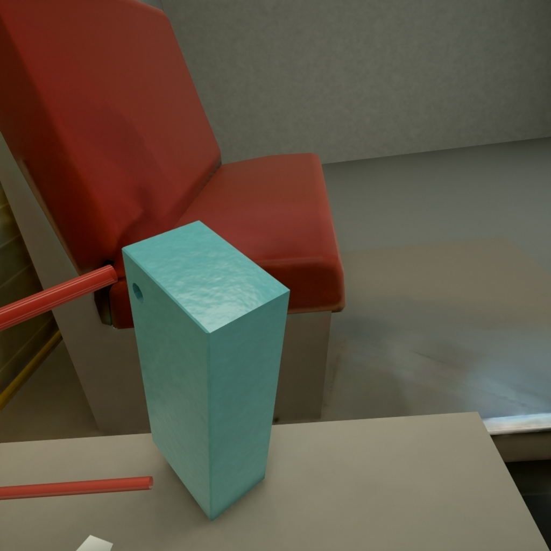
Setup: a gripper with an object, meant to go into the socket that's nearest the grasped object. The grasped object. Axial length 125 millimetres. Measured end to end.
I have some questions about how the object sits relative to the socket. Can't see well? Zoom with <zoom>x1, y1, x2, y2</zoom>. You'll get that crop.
<zoom>10, 180, 170, 340</zoom>
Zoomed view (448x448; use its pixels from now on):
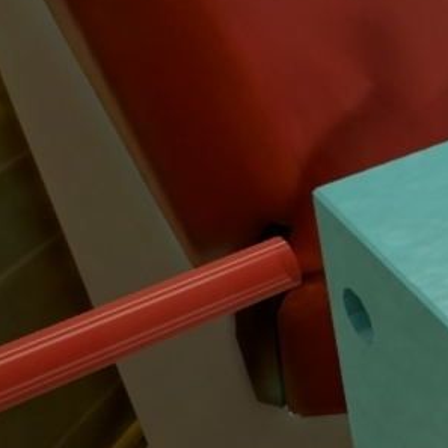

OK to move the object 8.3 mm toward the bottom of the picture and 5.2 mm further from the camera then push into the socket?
Yes. It's already straight, so go ahead.
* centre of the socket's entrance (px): [358, 316]
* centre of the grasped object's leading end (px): [288, 260]
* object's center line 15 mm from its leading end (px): [144, 319]
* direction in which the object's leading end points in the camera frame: [0.72, -0.39, 0.57]
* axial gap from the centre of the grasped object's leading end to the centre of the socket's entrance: 6.0 mm
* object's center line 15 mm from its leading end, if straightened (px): [142, 316]
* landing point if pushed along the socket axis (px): [341, 239]
